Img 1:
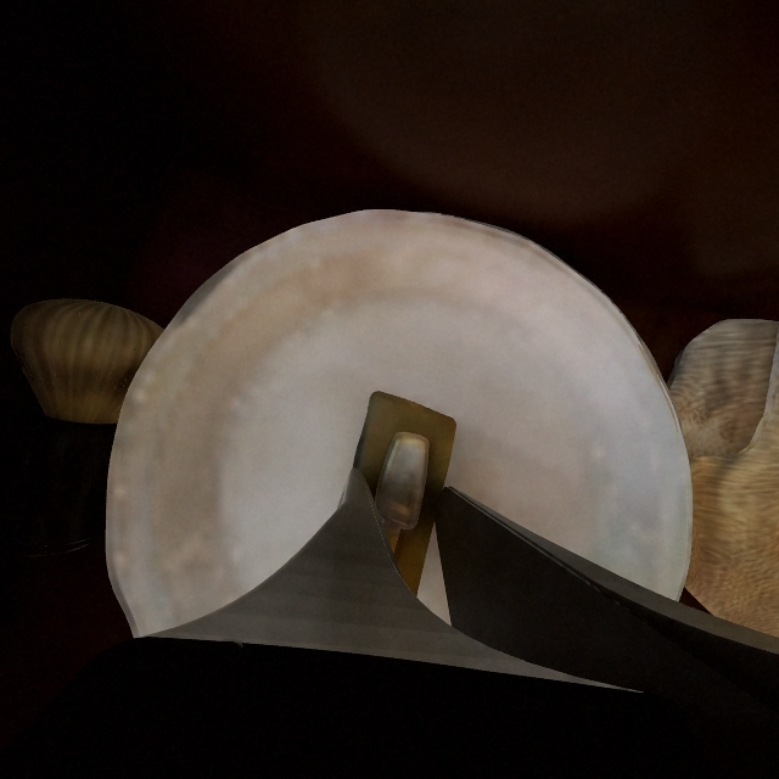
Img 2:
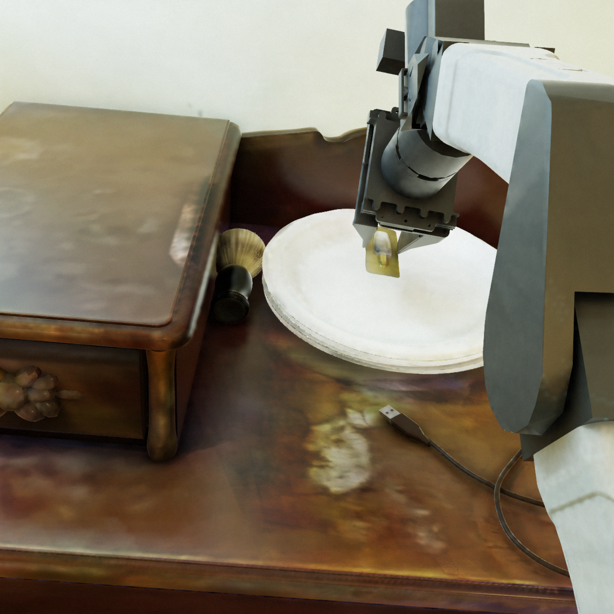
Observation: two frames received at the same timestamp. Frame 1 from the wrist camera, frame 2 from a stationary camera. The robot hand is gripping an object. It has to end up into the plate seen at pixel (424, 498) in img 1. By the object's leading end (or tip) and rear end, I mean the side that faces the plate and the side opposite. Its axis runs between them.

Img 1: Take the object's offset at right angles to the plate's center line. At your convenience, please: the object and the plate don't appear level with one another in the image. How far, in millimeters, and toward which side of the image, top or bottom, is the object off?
Toward the top, 4.9 mm

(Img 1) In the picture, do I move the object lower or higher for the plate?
Move it lower in the picture.

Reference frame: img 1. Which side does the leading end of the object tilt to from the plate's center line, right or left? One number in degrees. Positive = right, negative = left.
-4.8

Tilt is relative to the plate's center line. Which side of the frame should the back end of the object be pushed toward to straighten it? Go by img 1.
Left

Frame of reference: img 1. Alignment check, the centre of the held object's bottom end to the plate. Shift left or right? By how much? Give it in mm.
16.8 mm right

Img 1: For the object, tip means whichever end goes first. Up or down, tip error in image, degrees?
Up 9.6°

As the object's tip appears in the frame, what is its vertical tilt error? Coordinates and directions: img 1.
Tip tilted up
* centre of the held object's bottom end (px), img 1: [392, 500]
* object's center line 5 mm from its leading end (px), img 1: [395, 506]
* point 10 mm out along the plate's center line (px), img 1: [429, 503]
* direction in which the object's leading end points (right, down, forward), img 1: [-0.18, -0.06, 0.98]
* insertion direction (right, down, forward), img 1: [-0.10, 0.11, 0.99]
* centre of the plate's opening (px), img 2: [395, 275]
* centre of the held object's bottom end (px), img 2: [380, 250]
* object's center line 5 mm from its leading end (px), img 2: [382, 246]
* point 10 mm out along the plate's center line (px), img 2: [396, 266]
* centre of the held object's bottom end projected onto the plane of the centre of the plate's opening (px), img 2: [377, 273]
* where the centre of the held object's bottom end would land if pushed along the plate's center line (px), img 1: [386, 487]

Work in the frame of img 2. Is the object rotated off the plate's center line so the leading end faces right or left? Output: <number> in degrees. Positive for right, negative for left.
-7.9
